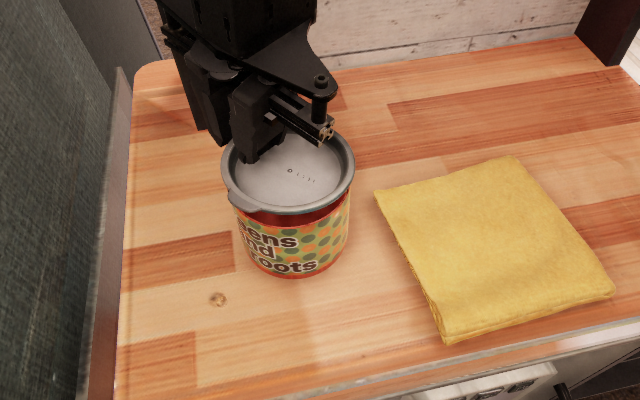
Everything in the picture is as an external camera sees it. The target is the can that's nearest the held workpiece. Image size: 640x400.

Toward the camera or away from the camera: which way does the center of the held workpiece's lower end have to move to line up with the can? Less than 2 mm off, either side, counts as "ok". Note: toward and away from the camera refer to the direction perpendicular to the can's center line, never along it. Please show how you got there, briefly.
Lower end at (288, 169), can at (289, 176)
Gap along the axis ≈ 5.5 mm
Pushed straight in, it lands at (289, 176)
Its miss has a component of 0.1 px away from the camera
Scale that way ≈ 1.5 px/mm
Offset = 0.1 / 1.5 = 0.1 mm
Answer: ok

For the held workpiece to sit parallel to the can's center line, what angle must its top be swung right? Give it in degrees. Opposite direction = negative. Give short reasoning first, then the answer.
Lower end at (288, 169)
10 mm back along its center line: (288, 155)
If it were straight, that would be at (287, 156)
The difference has a component of 1.2 px right
At about 2.06 px/mm, that's 1.2 / 2.06 = 0.6 mm
Its top leans asin(0.6 / 10) = 3° that way, so its lower end points left
Answer: -3

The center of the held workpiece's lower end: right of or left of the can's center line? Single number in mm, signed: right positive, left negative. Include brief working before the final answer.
Lower end at (288, 169), can at (289, 176)
Gap along the axis ≈ 5.5 mm
Pushed straight in, it lands at (289, 176)
Its miss has a component of 0.3 px right
Scale that way ≈ 1.95 px/mm
Offset = 0.3 / 1.95 = 0.2 mm
Answer: +0.2

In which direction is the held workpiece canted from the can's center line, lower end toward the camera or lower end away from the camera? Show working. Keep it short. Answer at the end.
If it were straight, the held workpiece would be seen about 41° from end-on
It's seen about 44° from end-on
Its top leans 44 - 41 = 3° away from the camera, so its lower end points toward the camera
Answer: Toward

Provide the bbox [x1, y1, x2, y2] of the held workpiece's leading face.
[232, 132, 343, 212]

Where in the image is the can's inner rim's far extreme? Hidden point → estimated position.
(284, 134)

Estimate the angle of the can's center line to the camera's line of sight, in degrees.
40 deg

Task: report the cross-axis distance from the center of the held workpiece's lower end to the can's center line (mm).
0.2 mm
